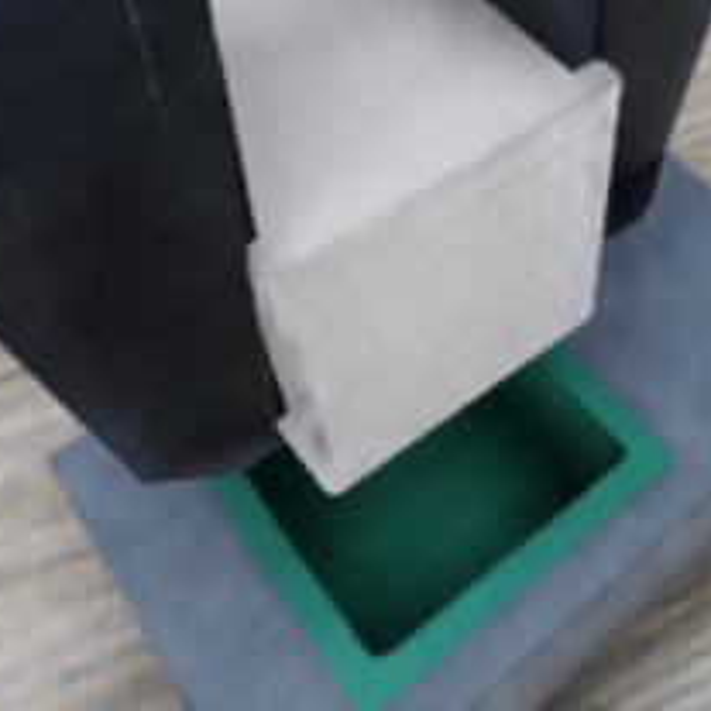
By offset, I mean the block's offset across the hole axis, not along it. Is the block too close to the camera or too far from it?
Too far
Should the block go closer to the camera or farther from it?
Closer
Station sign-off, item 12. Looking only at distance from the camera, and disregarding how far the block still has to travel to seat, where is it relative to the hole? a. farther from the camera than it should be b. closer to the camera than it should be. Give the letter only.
a
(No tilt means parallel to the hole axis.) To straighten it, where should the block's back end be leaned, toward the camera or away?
It should be leaned toward the camera.
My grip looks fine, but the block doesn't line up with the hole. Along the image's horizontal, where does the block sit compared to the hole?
To the left of it.
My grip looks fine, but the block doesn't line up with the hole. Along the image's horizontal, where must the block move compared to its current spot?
To the right of it.
